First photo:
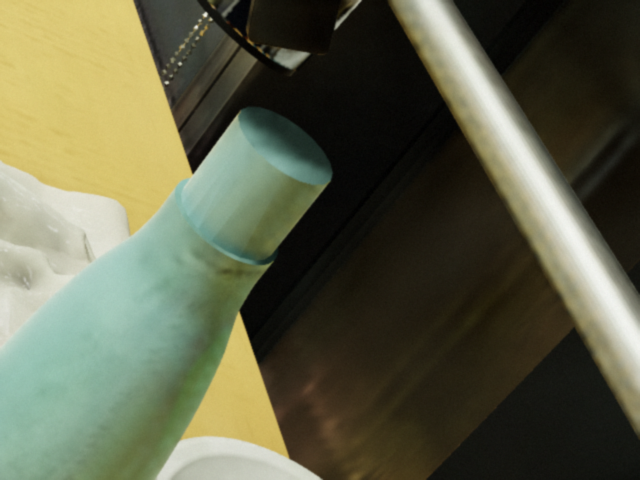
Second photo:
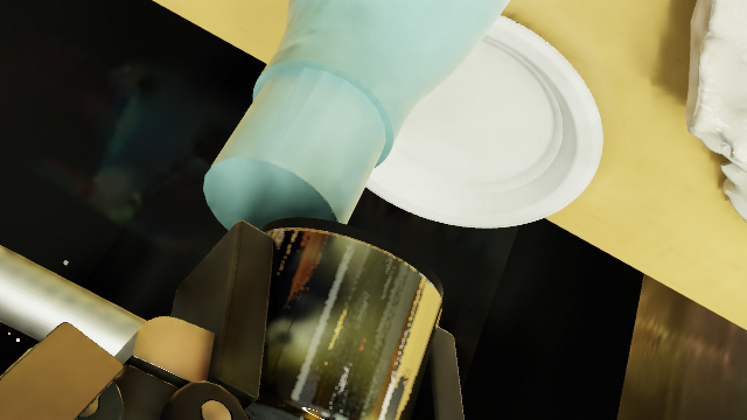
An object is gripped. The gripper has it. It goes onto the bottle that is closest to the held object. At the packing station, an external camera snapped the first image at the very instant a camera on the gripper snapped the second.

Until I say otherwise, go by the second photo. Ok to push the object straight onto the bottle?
No. Tilt the object's rear end 5.0° to the left and 9.5° toward the viewer, pivoting on its leading end. Move the object 19.2 mm to the left and 21.4 mm away from the viewer. Then guide it straight on.
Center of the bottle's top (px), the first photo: x=286, y=144
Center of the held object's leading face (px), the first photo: x=241, y=31
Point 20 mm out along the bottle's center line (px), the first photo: x=327, y=91
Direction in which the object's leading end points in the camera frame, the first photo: [-0.66, 0.70, 0.27]
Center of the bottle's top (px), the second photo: x=270, y=212
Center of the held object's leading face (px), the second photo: x=349, y=267
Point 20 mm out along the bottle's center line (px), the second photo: x=230, y=284
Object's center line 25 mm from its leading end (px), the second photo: x=305, y=391
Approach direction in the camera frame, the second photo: [0.33, -0.72, 0.61]
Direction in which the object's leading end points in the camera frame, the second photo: [0.30, -0.83, 0.47]
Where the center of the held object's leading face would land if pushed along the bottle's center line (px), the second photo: x=380, y=199
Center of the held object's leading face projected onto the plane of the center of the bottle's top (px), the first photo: x=207, y=79
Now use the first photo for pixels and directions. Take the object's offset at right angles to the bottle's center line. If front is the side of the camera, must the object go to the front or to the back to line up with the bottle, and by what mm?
To the front, 2.8 mm.
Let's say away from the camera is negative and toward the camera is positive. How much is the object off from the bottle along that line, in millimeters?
-2.8 mm
